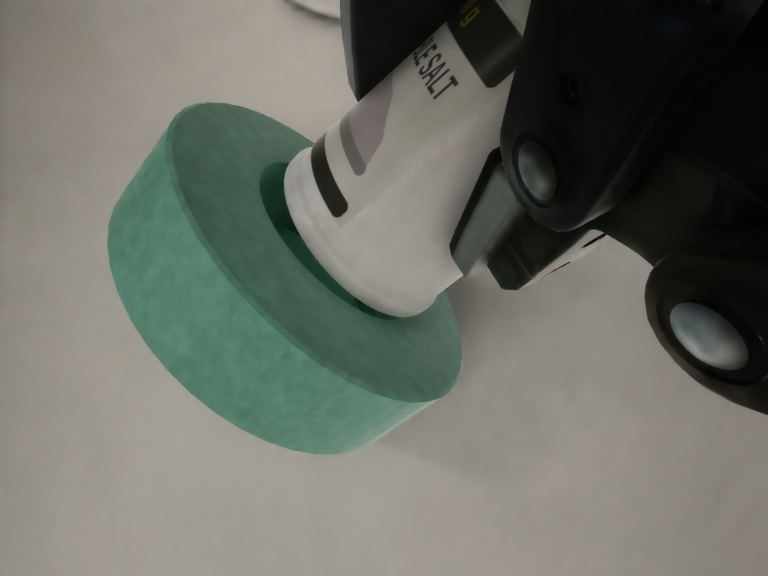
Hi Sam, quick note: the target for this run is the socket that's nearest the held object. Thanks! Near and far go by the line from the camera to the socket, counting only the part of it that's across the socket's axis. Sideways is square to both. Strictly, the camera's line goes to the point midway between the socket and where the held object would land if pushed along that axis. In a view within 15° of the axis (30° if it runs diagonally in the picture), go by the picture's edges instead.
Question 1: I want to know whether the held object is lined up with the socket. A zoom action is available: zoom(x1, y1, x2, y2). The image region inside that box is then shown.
zoom(170, 70, 530, 430)
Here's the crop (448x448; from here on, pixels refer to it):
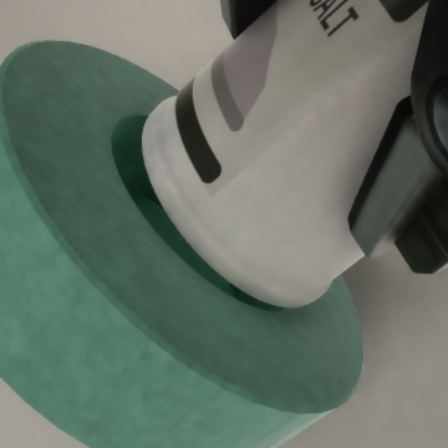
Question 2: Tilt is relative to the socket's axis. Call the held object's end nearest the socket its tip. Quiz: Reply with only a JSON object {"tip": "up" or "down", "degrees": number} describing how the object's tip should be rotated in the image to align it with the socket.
{"tip": "down", "degrees": 4}
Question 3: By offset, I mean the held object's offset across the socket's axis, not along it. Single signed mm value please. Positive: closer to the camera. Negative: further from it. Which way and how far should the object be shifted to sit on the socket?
2.4
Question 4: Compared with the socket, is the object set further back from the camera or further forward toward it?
Further back
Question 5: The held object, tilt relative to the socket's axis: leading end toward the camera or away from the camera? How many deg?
away, 5°
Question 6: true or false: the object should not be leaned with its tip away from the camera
true
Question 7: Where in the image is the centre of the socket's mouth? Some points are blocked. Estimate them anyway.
[218, 209]
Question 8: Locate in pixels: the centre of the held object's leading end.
[238, 205]
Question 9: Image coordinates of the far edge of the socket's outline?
[248, 181]
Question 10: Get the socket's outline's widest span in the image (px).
255 px
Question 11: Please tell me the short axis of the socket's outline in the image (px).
101 px
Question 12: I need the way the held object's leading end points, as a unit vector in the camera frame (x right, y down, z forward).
[-0.72, 0.51, 0.48]
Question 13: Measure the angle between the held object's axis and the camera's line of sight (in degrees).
63°
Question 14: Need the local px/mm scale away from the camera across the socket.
2.2
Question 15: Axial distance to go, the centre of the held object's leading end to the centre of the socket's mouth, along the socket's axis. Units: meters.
0.0024 m
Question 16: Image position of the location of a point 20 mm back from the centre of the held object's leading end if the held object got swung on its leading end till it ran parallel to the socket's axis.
[317, 130]
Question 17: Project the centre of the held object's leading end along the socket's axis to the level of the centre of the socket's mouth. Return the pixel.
[229, 214]
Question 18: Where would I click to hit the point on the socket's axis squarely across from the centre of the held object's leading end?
[226, 200]
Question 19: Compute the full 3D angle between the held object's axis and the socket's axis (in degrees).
7°
